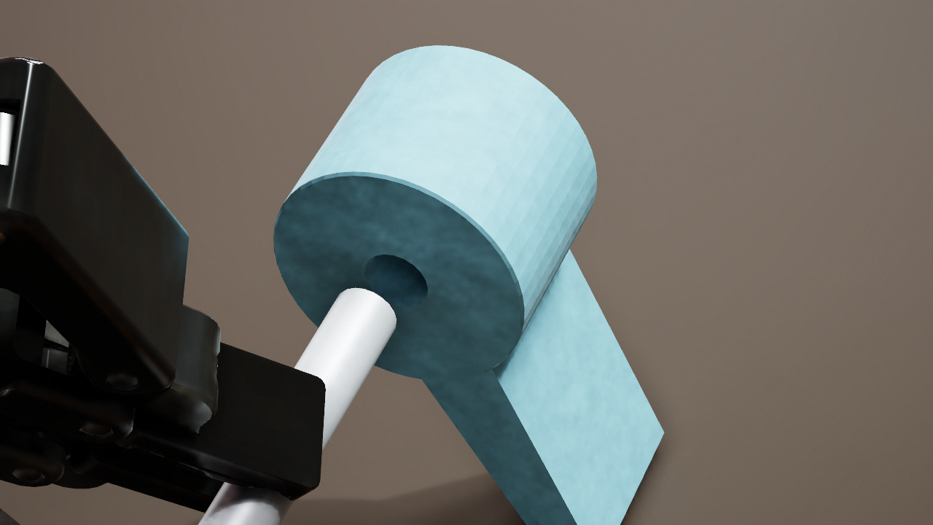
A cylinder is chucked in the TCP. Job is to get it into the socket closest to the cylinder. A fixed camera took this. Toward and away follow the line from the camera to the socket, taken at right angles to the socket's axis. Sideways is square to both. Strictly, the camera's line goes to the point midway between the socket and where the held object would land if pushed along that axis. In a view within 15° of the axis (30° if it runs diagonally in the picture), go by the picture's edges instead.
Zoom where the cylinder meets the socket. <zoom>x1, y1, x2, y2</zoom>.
<zoom>230, 150, 490, 410</zoom>
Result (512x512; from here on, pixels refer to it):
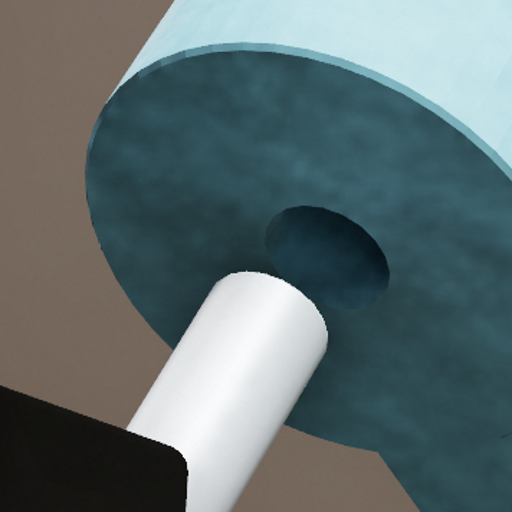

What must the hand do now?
Shift the cylinder 2 mm right and 3 mm farther from the camera. Then guide it straight in.

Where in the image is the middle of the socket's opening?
(327, 258)

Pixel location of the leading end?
(269, 318)

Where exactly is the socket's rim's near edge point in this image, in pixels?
(350, 219)

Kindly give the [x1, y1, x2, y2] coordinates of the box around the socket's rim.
[265, 205, 389, 309]

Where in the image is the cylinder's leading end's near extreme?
(291, 282)

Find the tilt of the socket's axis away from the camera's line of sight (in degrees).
49 degrees

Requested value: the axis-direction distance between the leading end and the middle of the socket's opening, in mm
13 mm

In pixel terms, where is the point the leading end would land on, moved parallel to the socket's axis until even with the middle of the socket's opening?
(323, 231)

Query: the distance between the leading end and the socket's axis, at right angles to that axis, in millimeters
3 mm
